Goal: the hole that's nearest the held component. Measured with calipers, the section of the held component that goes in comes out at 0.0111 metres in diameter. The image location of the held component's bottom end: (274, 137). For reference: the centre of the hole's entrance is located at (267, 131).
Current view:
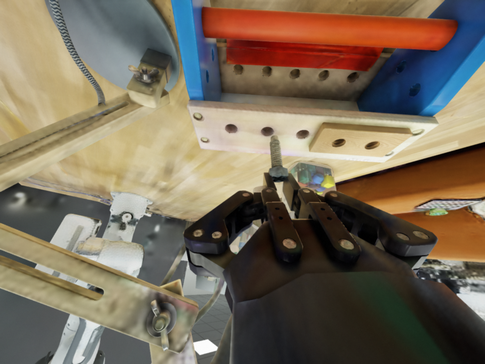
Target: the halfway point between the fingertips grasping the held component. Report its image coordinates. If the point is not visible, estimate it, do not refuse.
(276, 181)
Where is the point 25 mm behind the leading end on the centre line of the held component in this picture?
(276, 156)
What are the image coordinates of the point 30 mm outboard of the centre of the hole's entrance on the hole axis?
(266, 153)
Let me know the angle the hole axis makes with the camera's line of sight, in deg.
47.3
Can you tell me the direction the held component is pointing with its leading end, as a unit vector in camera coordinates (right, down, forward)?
[0.00, -0.92, 0.40]
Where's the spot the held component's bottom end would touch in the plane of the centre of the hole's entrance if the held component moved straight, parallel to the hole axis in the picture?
(274, 132)
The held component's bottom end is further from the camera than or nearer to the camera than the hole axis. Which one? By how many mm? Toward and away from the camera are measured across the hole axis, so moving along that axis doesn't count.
2.1 mm further
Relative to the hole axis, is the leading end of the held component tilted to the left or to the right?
left
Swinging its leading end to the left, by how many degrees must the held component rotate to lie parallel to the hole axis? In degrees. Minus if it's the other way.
-3.8
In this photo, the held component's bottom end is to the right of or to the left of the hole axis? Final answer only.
right
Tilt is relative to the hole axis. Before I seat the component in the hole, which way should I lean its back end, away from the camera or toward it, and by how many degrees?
Toward the camera, by 3.0 degrees.
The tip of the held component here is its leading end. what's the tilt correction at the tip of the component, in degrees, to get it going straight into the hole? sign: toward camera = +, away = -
-3.0°
